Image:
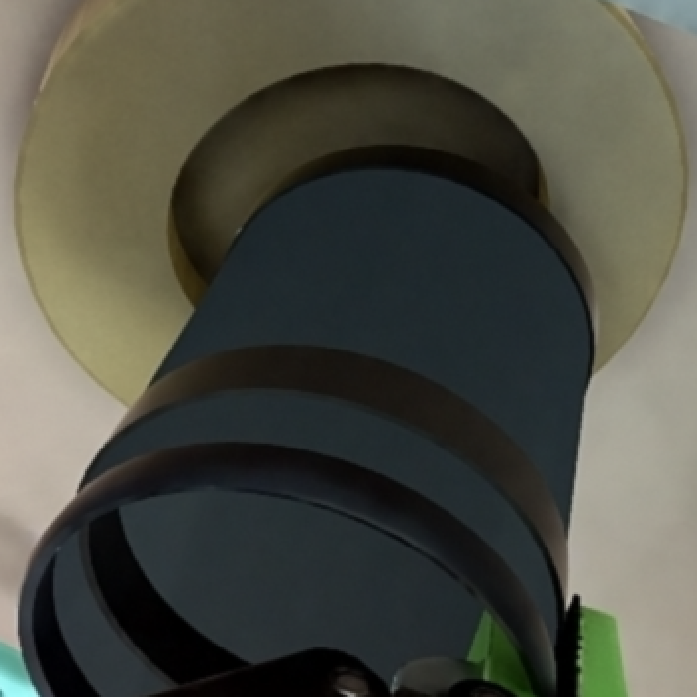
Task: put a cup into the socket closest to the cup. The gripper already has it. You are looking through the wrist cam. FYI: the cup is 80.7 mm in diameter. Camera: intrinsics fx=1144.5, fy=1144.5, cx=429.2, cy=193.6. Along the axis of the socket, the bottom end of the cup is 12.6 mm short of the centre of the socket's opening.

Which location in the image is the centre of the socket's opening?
(362, 235)
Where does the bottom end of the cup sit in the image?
(410, 310)
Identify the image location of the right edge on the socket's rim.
(550, 209)
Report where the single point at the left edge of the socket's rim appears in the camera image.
(171, 262)
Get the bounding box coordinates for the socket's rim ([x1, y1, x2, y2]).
[168, 63, 550, 378]
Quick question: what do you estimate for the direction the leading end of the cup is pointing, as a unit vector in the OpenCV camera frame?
[0.18, -0.47, 0.86]
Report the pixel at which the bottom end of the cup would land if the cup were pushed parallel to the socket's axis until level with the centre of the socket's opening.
(404, 275)
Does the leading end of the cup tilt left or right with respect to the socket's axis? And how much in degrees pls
Right, 17°
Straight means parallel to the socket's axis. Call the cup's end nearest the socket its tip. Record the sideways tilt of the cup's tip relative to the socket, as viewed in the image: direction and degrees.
Right, 17°
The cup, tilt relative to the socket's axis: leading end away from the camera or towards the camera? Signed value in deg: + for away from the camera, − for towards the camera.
6
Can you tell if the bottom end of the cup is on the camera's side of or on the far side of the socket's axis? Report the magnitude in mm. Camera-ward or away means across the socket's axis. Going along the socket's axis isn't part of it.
Far side, 12 mm
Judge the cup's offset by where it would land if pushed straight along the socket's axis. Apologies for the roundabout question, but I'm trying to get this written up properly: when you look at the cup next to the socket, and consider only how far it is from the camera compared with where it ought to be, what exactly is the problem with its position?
It's too far from the camera
